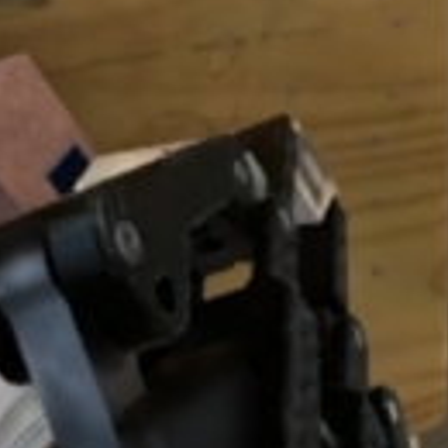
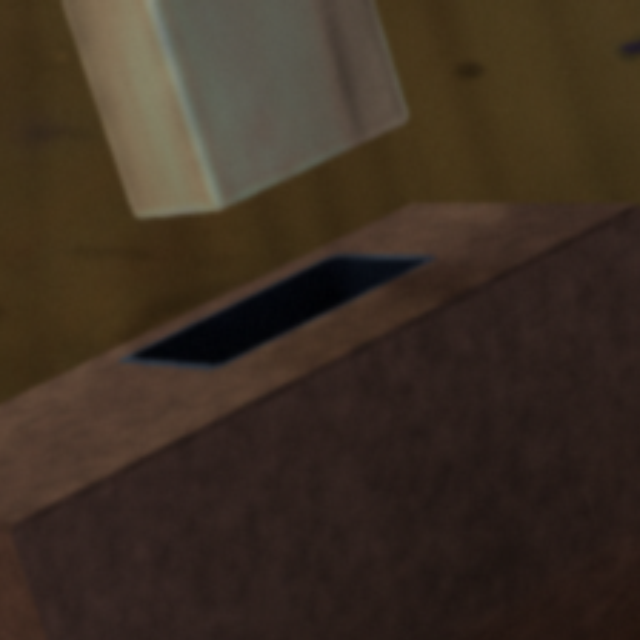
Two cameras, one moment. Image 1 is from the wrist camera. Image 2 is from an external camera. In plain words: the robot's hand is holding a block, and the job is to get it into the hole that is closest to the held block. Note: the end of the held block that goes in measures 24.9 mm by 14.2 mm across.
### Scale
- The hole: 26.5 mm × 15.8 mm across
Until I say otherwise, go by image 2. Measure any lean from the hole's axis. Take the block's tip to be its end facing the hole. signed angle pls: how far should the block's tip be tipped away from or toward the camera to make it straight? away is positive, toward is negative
+2°
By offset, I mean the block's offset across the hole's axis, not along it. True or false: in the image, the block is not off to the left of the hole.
True
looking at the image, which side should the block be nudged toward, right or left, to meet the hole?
left
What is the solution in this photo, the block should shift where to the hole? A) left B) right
A
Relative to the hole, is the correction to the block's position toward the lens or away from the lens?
Away from the lens
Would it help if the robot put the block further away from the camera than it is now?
Yes
